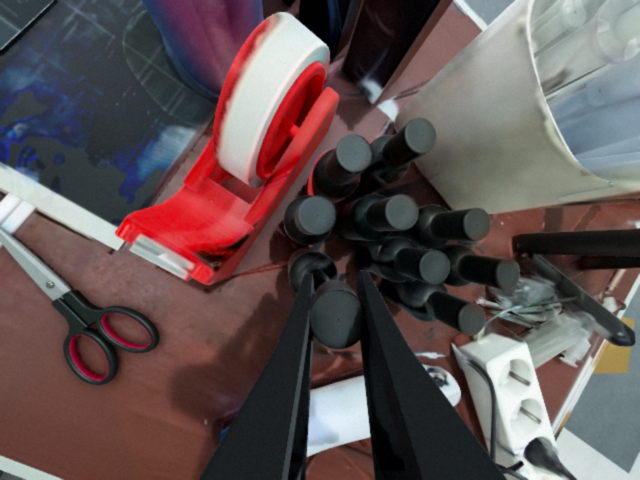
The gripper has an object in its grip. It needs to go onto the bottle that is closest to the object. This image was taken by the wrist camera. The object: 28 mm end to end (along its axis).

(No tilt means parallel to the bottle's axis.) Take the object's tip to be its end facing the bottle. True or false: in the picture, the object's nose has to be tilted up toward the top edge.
True
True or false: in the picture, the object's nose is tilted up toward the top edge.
False
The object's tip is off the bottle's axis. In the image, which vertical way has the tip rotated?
Down
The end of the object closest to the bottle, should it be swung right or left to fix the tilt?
It should be swung left.
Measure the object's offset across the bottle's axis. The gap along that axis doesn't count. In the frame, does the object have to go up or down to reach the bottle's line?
It has to go up in the frame.
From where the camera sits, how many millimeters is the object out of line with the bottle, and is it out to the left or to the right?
4 mm, to the right
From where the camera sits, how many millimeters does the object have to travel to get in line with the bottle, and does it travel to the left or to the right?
4 mm, to the left
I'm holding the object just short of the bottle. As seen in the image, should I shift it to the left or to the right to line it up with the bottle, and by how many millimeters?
To the left, 4 mm
